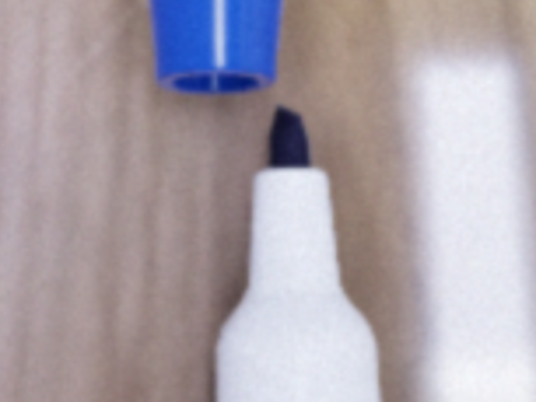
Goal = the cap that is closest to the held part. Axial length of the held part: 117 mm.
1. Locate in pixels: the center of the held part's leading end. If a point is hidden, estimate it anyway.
(283, 102)

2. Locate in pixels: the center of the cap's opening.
(216, 83)

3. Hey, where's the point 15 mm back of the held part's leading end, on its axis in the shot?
(287, 229)

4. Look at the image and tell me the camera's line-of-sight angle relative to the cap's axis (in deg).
79°

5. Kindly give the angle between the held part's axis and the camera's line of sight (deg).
79°

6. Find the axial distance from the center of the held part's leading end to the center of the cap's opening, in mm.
2.1 mm

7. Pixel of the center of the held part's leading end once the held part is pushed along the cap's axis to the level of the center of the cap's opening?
(283, 85)
